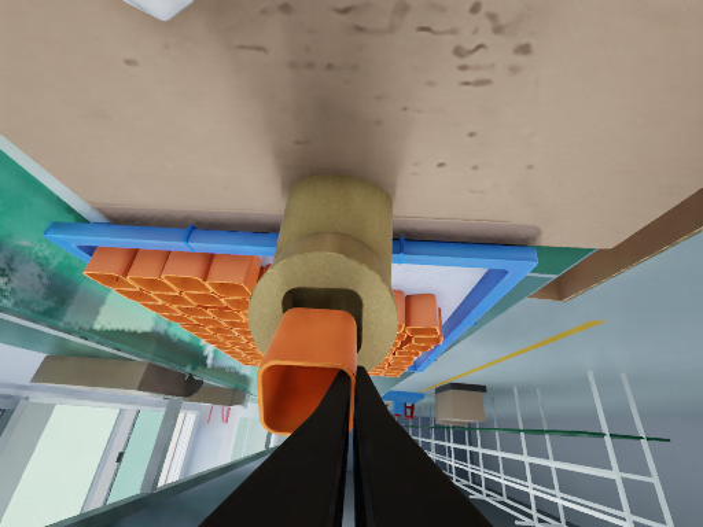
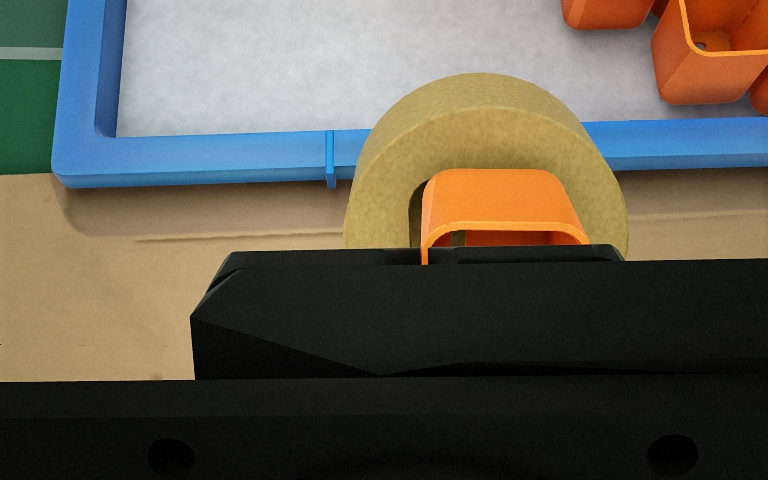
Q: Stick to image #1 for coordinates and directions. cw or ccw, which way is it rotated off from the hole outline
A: cw
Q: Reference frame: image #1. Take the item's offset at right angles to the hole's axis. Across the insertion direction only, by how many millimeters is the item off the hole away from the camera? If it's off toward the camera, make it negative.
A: +5.2 mm
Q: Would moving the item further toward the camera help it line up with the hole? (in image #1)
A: Yes
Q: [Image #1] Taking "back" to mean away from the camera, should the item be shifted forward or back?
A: forward
